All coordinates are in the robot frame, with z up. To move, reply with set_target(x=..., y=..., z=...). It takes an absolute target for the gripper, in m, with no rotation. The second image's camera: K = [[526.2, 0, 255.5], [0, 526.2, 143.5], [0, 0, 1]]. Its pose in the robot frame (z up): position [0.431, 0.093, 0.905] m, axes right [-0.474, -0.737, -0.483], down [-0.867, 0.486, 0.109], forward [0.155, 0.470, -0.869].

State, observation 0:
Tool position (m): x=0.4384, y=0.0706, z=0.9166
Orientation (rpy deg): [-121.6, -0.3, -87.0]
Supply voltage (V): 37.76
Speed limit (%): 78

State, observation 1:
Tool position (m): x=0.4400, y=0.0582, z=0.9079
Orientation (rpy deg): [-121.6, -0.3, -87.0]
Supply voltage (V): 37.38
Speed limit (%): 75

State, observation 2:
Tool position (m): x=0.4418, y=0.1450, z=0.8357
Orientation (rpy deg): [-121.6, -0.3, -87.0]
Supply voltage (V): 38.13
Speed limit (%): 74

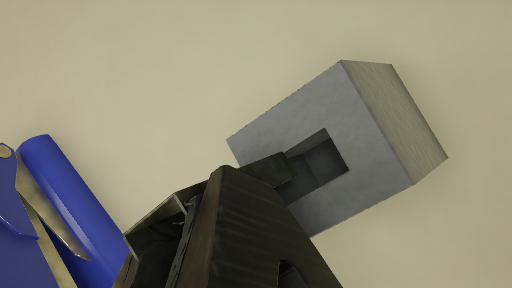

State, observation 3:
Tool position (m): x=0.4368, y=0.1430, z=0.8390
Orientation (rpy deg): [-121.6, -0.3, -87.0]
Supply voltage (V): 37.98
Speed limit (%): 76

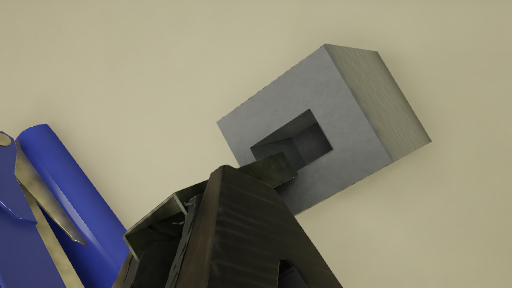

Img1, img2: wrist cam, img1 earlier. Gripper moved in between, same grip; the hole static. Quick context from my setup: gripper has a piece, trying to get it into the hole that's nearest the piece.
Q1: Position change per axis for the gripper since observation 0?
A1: x=-0.0016, y=0.0724, z=-0.0776
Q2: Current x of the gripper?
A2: 0.4368 m
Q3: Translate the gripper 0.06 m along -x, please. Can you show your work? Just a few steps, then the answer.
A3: Now at x=0.4368, y=0.1430, z=0.8390
Move by x=-0.0600, y=0.0000, z=0.0000
x: 0.4368 - 0.0600 = 0.3768
y: 0.1430 + 0.0000 = 0.1430
z: 0.8390 + 0.0000 = 0.8390
So: set_target(x=0.3768, y=0.1430, z=0.8390)
